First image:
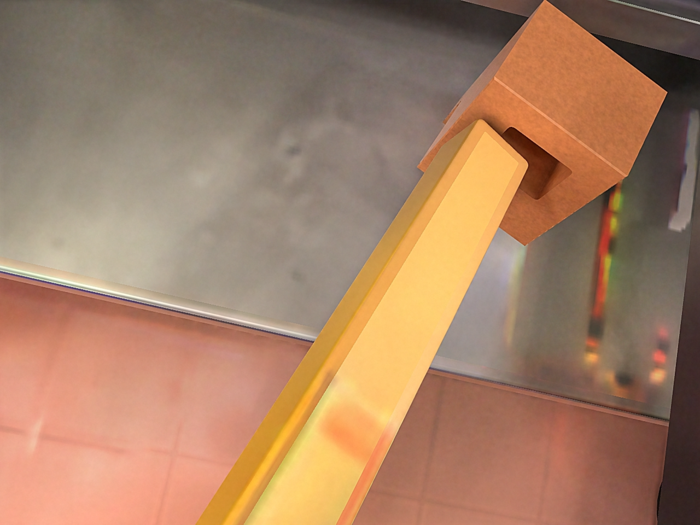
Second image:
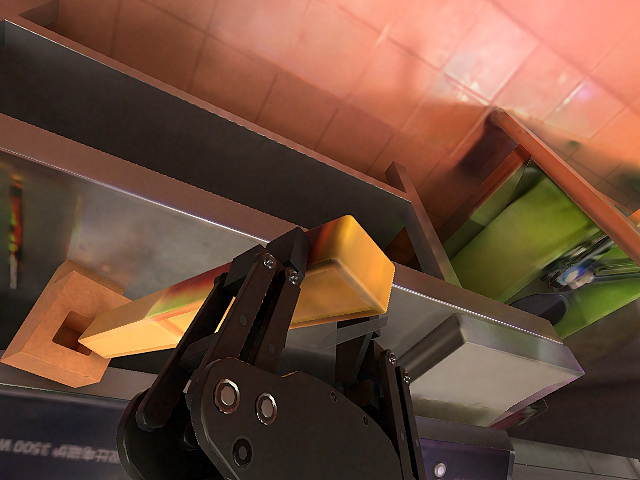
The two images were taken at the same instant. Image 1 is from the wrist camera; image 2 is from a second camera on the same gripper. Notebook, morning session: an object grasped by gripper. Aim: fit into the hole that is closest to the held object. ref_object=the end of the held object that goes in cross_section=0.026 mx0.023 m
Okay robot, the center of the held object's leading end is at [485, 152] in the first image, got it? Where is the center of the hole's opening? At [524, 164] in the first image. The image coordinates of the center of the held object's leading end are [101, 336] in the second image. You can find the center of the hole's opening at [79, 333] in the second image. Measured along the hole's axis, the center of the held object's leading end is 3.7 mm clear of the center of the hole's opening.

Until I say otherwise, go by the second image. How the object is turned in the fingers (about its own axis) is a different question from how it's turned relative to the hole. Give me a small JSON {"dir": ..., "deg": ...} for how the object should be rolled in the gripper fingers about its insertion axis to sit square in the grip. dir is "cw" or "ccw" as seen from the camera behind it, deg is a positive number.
{"dir": "ccw", "deg": 3}
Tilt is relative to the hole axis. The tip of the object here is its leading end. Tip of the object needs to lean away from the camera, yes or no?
No
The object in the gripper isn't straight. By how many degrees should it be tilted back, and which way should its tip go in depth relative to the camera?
4°, tip toward the camera
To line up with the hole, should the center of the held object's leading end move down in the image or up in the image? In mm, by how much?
8.5 mm up
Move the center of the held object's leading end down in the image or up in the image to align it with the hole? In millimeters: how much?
8.5 mm up
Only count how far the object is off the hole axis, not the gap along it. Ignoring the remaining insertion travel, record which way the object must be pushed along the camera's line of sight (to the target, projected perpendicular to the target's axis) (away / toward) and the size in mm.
Toward, 11.1 mm
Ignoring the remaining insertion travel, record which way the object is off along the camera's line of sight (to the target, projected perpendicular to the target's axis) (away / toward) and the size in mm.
Away, 11.1 mm
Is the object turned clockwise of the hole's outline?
Yes.
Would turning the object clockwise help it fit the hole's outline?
No.
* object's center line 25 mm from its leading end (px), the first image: [458, 200]
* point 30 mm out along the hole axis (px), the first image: [489, 225]
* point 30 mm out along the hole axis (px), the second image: [98, 325]
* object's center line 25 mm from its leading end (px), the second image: [116, 332]
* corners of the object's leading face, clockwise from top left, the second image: [98, 314], [125, 332], [105, 359], [76, 341]
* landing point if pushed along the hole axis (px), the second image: [99, 337]
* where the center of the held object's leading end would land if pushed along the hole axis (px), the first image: [489, 145]
